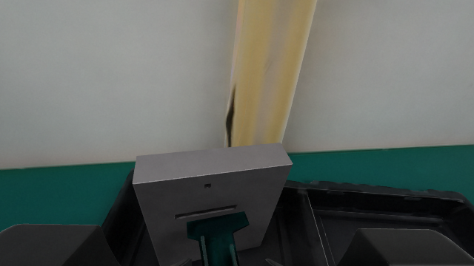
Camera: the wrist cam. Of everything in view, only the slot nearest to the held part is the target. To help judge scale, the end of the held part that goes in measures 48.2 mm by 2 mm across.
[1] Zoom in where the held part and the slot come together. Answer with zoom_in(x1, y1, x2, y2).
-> zoom_in(130, 126, 270, 266)
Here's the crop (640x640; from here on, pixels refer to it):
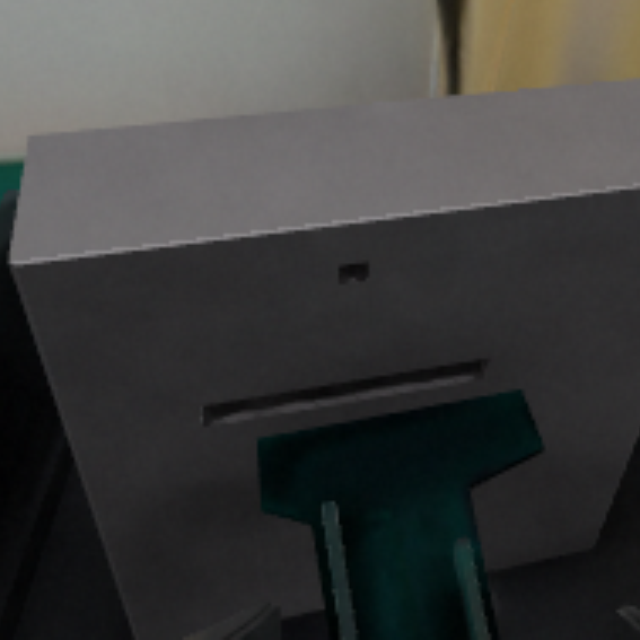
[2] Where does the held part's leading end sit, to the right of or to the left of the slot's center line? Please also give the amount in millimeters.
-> 6.8 mm right
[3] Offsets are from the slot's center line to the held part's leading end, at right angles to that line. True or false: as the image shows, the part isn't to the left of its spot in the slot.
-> True
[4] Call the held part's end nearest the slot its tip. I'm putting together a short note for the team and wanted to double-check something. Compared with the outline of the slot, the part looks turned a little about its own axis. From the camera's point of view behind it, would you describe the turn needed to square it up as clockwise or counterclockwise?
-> Clockwise
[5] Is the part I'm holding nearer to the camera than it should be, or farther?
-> It's nearer than it should be.
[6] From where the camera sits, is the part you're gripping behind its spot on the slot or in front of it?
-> In front
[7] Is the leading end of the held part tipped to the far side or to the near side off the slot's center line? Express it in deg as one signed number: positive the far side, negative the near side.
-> -1
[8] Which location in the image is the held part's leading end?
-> (392, 412)
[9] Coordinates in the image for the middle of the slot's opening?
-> (350, 391)
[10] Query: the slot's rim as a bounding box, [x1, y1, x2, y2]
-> [200, 358, 490, 427]
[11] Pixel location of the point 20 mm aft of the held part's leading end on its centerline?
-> (414, 527)
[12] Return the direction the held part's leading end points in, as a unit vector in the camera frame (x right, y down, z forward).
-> [-0.25, -0.64, 0.73]
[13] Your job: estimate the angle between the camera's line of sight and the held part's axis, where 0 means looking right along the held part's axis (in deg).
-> 63
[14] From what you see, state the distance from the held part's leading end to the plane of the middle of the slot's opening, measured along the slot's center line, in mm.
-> 8.5
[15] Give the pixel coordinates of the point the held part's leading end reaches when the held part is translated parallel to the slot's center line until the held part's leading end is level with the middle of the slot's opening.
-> (384, 370)
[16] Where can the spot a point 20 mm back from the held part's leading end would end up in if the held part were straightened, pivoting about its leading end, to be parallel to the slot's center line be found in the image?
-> (413, 526)
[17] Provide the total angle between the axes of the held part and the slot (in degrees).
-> 1
